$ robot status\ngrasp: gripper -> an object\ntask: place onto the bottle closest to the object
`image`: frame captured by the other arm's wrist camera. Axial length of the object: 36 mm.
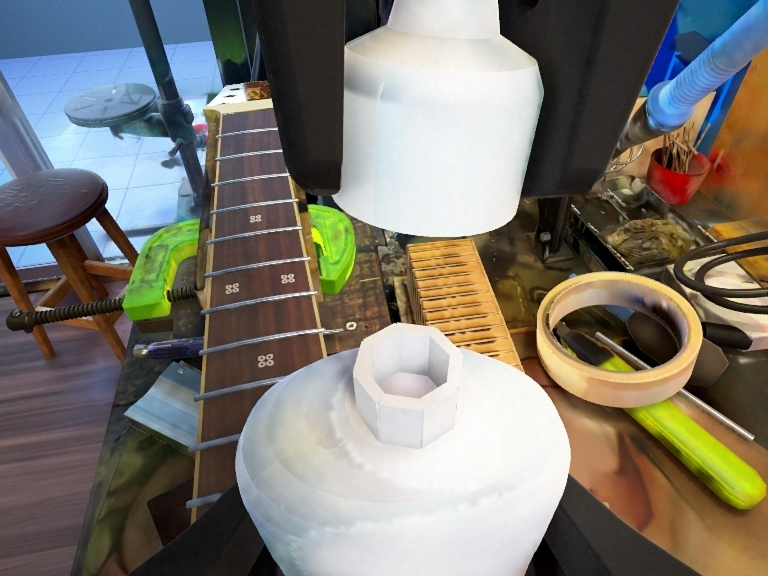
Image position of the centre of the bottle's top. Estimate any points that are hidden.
[408, 363]
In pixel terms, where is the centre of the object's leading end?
[423, 192]
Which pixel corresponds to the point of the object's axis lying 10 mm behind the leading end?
[438, 72]
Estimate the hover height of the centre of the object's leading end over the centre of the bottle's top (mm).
20 mm
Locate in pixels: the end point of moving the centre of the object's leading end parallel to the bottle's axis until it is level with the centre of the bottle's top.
[419, 337]
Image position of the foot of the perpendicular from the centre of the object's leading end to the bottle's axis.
[408, 218]
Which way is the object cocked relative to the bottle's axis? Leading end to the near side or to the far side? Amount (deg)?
Near side, 10 degrees
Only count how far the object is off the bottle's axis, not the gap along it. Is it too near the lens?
No
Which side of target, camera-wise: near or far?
Far.
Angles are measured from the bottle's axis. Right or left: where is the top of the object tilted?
right
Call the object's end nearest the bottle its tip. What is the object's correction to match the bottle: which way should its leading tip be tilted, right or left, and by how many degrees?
Right, 5 degrees
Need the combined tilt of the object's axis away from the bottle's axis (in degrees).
11 degrees
